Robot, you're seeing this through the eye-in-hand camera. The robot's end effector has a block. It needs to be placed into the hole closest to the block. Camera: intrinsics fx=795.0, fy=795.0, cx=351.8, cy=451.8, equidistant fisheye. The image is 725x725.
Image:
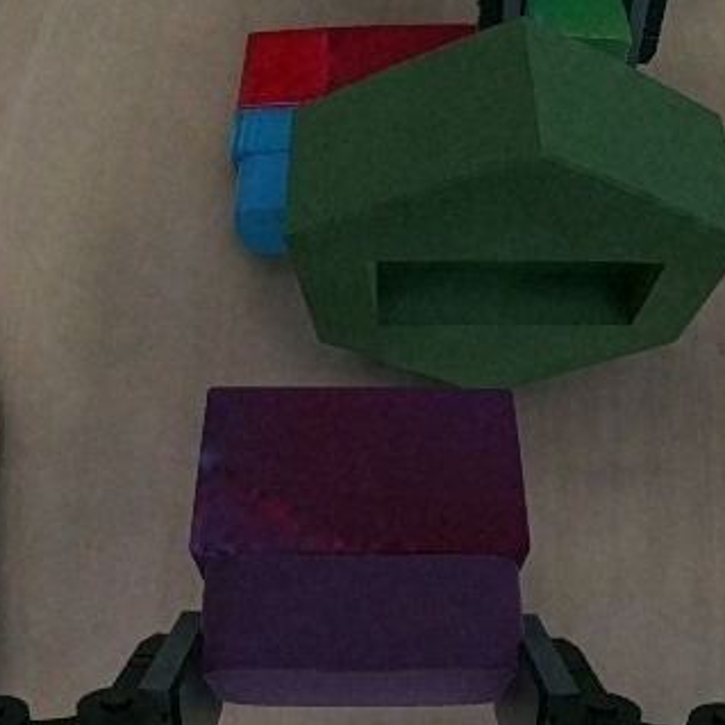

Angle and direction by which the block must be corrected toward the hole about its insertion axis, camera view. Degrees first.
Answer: 5° counterclockwise
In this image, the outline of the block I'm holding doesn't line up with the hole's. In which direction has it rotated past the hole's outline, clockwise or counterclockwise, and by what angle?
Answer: Clockwise, 5°.
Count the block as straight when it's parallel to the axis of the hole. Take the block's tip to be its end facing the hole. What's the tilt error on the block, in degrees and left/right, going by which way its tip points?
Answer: 3° left
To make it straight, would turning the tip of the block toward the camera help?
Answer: Yes
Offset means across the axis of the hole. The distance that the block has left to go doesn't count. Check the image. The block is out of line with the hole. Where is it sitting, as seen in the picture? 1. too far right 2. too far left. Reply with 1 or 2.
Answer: 2
